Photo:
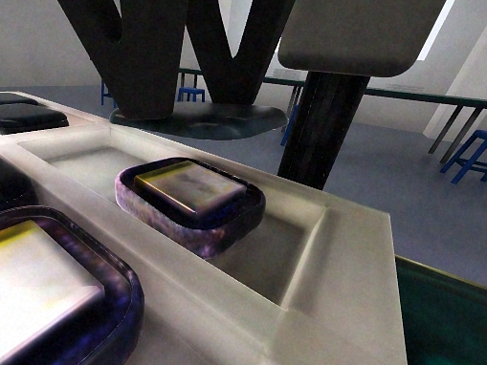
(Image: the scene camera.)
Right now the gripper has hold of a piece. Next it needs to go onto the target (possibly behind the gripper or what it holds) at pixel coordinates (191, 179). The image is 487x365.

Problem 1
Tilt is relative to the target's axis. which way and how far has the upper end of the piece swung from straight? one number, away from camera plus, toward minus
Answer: +3.8°

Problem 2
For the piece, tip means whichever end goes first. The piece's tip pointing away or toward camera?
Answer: toward

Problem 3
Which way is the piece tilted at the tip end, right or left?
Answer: Right

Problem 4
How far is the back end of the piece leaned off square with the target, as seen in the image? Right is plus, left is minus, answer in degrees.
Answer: -5.0°

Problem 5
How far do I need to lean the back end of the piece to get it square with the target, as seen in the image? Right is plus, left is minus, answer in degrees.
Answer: 5.0°
